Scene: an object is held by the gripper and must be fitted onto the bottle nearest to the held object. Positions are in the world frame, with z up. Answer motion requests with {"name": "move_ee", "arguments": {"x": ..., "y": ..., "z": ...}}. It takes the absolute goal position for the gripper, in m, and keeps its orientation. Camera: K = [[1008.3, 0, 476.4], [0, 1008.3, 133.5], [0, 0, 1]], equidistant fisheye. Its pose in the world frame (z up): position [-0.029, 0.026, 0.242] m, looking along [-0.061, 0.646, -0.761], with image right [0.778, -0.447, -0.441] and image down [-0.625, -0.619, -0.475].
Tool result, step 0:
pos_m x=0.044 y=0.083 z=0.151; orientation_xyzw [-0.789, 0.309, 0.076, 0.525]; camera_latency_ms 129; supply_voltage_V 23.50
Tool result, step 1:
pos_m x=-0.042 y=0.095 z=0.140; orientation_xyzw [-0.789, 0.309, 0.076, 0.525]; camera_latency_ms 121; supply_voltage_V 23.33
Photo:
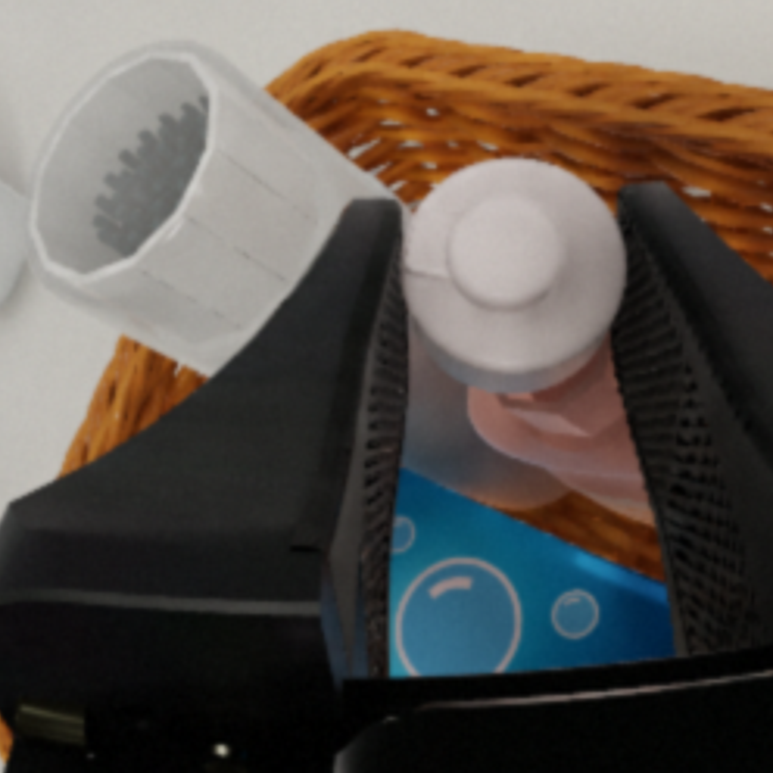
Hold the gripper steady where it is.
{"name": "move_ee", "arguments": {"x": -0.042, "y": 0.095, "z": 0.140}}

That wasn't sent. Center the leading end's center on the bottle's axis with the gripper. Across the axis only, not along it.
{"name": "move_ee", "arguments": {"x": -0.044, "y": 0.093, "z": 0.140}}
